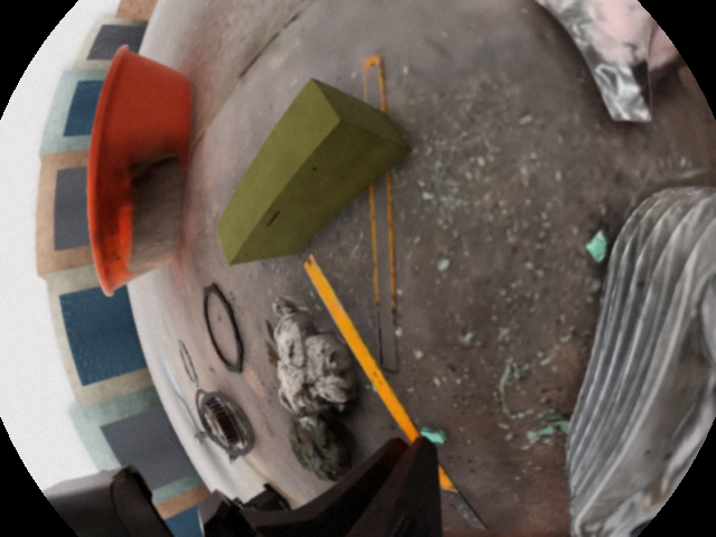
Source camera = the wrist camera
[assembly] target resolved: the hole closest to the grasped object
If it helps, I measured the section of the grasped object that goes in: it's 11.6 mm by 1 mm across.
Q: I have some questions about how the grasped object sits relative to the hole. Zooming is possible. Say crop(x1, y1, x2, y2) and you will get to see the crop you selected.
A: crop(190, 140, 420, 370)
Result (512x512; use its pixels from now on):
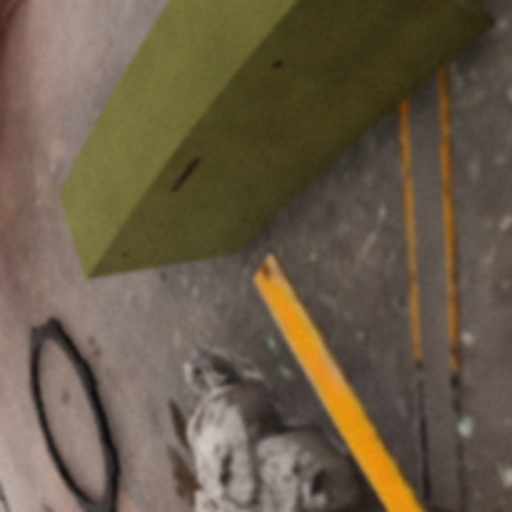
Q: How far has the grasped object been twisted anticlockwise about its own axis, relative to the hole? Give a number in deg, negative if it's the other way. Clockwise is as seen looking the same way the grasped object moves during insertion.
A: 13
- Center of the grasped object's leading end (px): [263, 264]
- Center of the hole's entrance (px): [185, 175]
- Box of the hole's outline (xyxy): [170, 158, 200, 191]
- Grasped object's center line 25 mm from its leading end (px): [326, 375]
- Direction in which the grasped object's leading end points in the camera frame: [-0.51, -0.85, 0.16]
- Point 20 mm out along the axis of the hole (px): [218, 258]
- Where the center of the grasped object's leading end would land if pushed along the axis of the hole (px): [217, 160]
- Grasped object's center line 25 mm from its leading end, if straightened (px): [316, 380]
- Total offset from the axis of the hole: 8 mm
